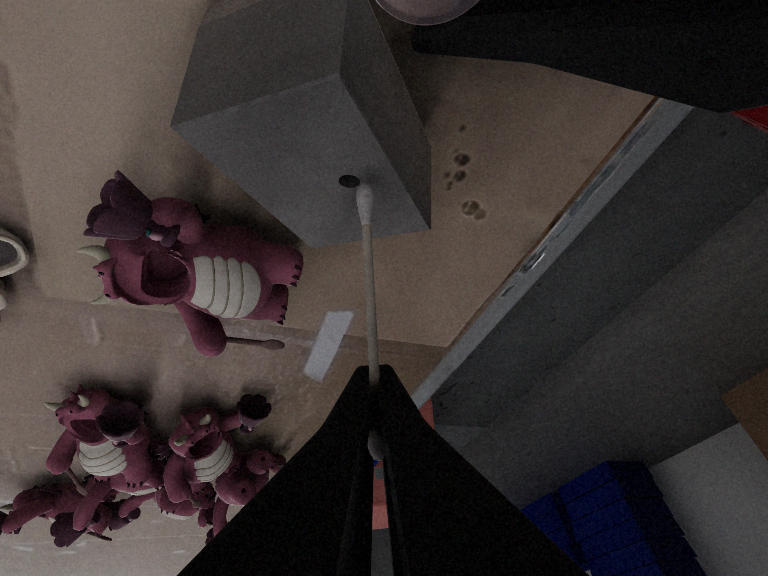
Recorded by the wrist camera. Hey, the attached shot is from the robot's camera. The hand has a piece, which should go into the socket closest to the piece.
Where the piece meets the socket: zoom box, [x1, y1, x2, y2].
[300, 140, 450, 290]
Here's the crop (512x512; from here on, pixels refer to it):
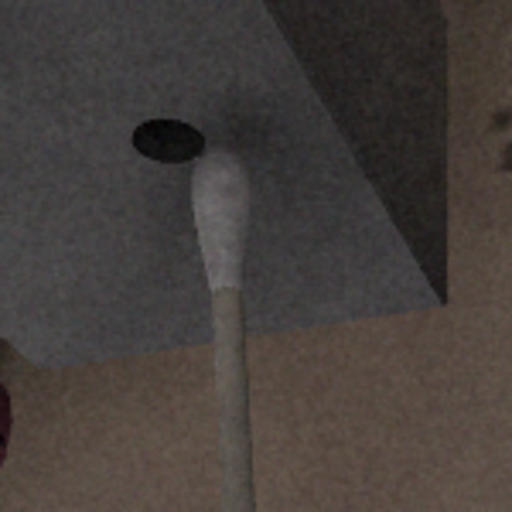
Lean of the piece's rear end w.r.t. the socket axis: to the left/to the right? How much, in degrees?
right, 6°
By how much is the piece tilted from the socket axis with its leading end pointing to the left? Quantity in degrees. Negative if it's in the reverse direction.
+6
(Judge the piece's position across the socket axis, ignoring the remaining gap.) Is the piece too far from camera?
No
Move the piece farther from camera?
Yes
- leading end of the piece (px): (219,144)
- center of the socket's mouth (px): (168,141)
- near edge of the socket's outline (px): (169,118)
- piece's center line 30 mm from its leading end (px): (237,481)
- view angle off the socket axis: 54°
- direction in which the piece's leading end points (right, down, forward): [-0.06, -0.93, 0.35]
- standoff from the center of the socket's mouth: 1 mm
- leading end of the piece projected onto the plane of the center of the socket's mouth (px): (220,132)
